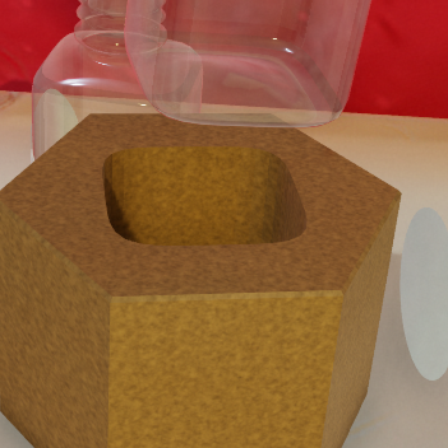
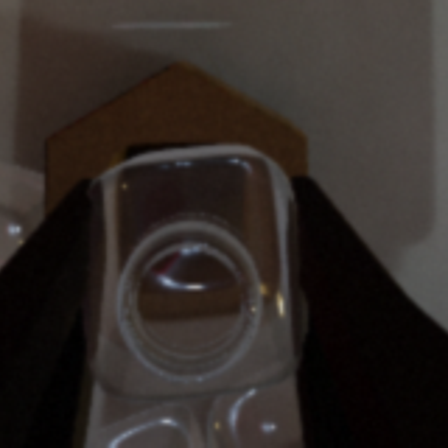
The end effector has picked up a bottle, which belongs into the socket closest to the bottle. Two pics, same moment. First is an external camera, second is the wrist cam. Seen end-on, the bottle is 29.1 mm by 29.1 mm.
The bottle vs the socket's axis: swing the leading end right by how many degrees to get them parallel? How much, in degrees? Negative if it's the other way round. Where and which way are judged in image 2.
1

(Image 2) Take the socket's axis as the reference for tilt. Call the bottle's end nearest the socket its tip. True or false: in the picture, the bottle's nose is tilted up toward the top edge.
False

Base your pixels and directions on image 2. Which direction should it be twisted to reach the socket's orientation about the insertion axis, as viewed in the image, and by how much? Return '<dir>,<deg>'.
clockwise,5

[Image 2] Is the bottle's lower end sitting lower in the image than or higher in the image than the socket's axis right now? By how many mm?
higher, 2.1 mm

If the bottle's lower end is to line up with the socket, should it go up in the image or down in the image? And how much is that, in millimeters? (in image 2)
down, 2.1 mm
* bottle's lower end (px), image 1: (229, 86)
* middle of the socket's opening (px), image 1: (202, 192)
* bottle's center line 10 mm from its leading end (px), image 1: (241, 20)
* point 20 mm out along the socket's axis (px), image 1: (210, 73)
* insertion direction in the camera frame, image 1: [-0.08, 0.83, 0.55]
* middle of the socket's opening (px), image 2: (176, 216)
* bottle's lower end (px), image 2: (197, 229)
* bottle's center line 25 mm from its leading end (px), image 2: (194, 253)
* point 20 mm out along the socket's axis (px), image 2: (169, 240)
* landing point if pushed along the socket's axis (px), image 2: (200, 206)
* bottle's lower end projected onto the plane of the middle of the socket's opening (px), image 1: (220, 209)
